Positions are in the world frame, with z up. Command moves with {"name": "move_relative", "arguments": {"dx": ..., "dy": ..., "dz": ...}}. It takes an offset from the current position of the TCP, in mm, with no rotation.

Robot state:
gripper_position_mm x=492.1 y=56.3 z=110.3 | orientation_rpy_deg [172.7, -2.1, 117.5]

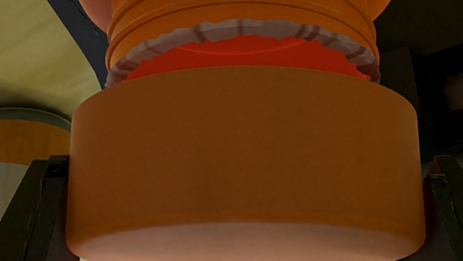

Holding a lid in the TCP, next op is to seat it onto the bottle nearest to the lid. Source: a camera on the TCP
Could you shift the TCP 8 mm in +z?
{"name": "move_relative", "arguments": {"dx": 0.0, "dy": 0.0, "dz": 8.0}}
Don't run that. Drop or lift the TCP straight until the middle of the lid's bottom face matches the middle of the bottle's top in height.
{"name": "move_relative", "arguments": {"dx": 0.0, "dy": 0.0, "dz": -3.7}}
